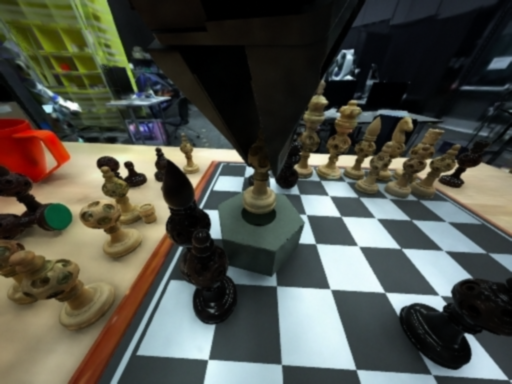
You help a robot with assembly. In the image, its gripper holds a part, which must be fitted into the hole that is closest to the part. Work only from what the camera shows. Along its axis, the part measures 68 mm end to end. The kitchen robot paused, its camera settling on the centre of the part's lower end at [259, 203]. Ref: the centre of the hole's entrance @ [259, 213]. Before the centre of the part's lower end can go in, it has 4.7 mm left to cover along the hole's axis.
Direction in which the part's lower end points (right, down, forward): [-0.04, 0.81, 0.58]
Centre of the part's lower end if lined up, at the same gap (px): [259, 208]
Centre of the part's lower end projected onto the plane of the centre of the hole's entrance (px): [259, 207]
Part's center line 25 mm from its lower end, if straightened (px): [260, 178]
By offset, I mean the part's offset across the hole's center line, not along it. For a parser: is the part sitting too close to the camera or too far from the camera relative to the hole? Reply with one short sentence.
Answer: It is too far from the camera.
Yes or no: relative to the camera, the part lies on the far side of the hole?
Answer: Yes
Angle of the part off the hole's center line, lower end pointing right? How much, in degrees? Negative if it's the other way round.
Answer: -1
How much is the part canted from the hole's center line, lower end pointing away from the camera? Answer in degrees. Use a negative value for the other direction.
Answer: 0
